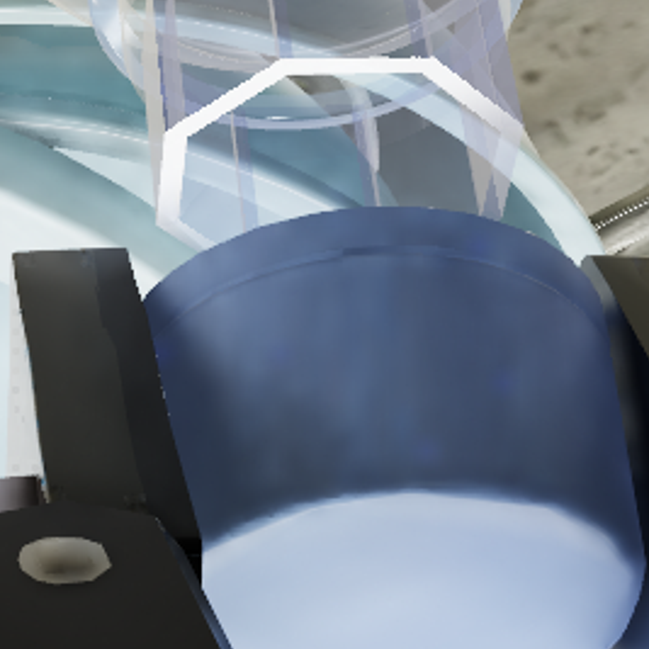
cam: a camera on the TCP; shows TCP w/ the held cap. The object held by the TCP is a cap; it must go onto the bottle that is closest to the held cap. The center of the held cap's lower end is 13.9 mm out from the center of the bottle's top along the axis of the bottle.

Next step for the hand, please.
It's lined up and straight, so guide it straight on.
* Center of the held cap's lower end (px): (360, 350)
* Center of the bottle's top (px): (337, 176)
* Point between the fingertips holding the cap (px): (341, 394)
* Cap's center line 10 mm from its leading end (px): (376, 490)
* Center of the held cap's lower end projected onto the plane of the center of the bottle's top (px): (334, 176)
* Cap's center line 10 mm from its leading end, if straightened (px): (380, 488)
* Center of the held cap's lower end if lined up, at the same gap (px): (363, 350)
